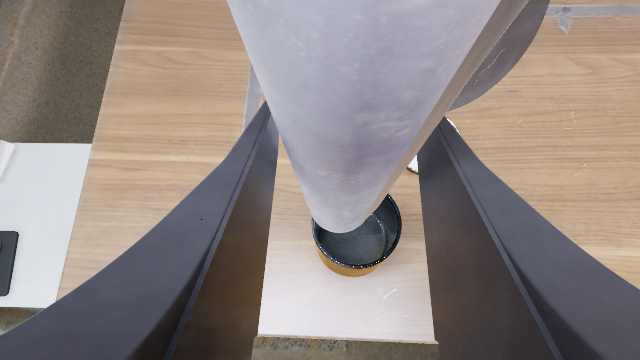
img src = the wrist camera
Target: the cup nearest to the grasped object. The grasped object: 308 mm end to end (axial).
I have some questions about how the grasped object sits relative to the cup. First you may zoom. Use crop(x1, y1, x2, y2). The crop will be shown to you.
crop(170, 0, 510, 340)
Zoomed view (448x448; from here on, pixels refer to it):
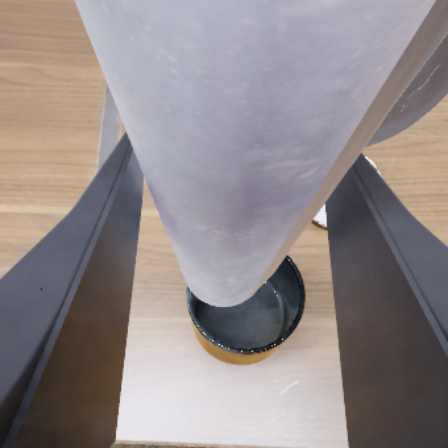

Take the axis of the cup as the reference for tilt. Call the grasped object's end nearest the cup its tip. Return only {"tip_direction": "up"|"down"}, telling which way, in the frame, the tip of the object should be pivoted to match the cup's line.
{"tip_direction": "down"}

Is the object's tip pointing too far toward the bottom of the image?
No
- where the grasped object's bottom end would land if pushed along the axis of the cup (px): (221, 305)
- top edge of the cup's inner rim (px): (244, 240)
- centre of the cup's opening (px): (245, 293)

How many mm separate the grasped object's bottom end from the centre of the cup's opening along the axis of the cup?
Hard to tell when looking along the axis: about 80 to 123 mm. A side view would settle it.
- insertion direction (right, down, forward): [0.03, 0.31, 0.95]

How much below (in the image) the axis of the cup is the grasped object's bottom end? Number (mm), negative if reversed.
9.7

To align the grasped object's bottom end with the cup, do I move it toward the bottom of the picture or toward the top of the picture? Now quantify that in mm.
up, 9.7 mm

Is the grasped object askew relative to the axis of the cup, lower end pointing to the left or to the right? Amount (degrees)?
0°
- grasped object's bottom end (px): (223, 266)
